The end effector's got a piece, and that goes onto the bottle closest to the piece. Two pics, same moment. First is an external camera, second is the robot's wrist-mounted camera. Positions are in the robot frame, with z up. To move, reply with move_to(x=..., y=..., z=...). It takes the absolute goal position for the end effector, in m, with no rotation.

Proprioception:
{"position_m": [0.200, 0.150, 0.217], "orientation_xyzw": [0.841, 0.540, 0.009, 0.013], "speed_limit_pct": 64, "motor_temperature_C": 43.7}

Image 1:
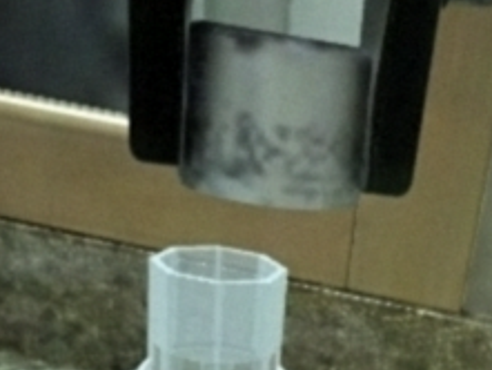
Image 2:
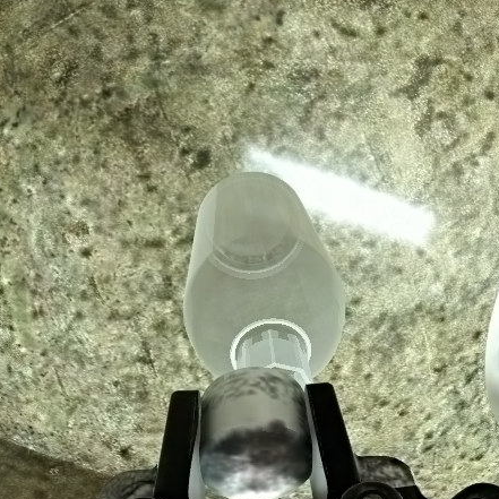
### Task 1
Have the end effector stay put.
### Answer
move_to(x=0.200, y=0.150, z=0.217)
